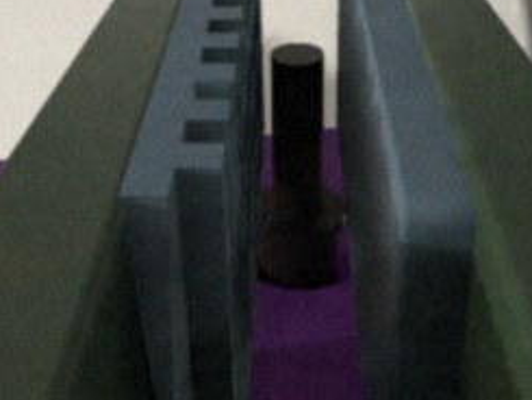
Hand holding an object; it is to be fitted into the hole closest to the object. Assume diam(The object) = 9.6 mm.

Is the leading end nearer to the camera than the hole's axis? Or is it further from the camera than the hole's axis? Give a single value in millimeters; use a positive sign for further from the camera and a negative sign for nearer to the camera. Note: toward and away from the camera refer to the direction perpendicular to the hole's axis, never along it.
-1.6
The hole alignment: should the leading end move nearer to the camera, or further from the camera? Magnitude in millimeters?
1.6 mm further
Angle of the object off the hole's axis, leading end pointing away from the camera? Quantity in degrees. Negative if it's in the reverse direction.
+3
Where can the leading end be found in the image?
(298, 256)
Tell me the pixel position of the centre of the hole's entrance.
(299, 251)
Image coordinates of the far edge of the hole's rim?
(299, 216)
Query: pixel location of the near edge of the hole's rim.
(299, 291)
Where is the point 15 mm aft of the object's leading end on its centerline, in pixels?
(297, 129)
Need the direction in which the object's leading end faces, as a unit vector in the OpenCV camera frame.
[0.03, 0.92, 0.39]
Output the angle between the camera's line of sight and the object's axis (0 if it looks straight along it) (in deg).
52
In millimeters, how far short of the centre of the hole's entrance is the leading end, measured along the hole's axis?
0.5 mm
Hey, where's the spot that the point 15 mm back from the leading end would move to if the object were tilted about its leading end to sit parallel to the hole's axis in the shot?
(298, 125)
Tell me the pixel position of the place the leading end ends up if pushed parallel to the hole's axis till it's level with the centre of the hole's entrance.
(298, 260)
